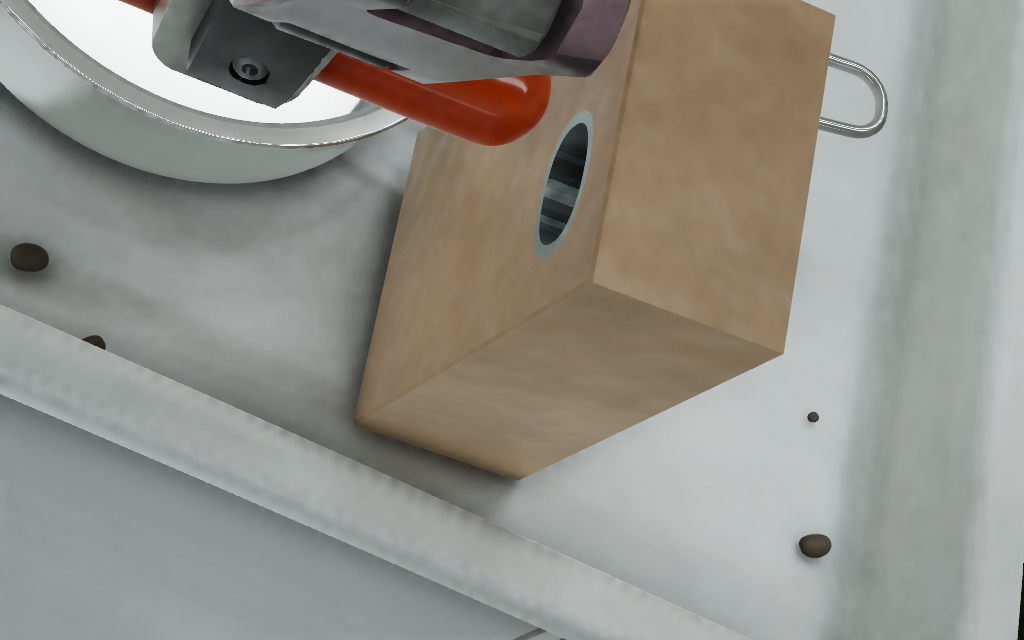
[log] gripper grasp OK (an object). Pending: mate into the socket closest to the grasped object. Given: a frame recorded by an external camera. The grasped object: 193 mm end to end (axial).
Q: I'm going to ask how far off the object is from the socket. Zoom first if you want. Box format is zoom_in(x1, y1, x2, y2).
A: zoom_in(360, 0, 800, 440)
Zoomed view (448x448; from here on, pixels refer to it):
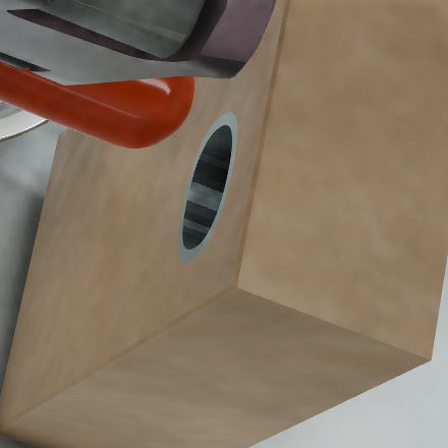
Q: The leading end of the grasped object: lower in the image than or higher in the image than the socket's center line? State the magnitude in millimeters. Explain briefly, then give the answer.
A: Leading end at (188, 105), socket at (207, 187)
Gap along the axis ≈ 9.1 mm
Pushed straight in, it lands at (245, 128)
Its miss has a component of 68.6 px up in the image
Scale that way ≈ 7.11 px/mm
Offset = 68.6 / 7.11 = 9.6 mm
Final answer: 9.6 mm higher
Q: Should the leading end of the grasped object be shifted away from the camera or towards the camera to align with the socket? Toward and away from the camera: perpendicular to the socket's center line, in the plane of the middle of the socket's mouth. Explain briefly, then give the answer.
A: Leading end at (188, 105), socket at (207, 187)
Gap along the axis ≈ 9.1 mm
Pushed straight in, it lands at (245, 128)
Its miss has a component of 14.4 px towards the camera
Scale that way ≈ 2.49 px/mm
Offset = 14.4 / 2.49 = 5.8 mm
Final answer: Away
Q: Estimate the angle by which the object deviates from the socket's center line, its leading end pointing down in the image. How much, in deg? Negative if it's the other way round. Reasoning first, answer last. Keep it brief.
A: Leading end at (188, 105)
10 mm back along its center line: (124, 80)
If it were straight, that would be at (124, 80)
The difference has a component of 0.6 px down in the image
At about 7.32 px/mm, that's 0.6 / 7.32 = 0.1 mm
Its rear end leans asin(0.1 / 10) = 1° that way, so its leading end points up in the image
Final answer: -1
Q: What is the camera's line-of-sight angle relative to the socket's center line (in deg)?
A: 70
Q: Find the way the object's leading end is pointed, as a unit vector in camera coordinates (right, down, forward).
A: [0.89, 0.31, 0.34]
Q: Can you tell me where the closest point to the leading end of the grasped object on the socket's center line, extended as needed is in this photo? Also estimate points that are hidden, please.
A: (150, 165)
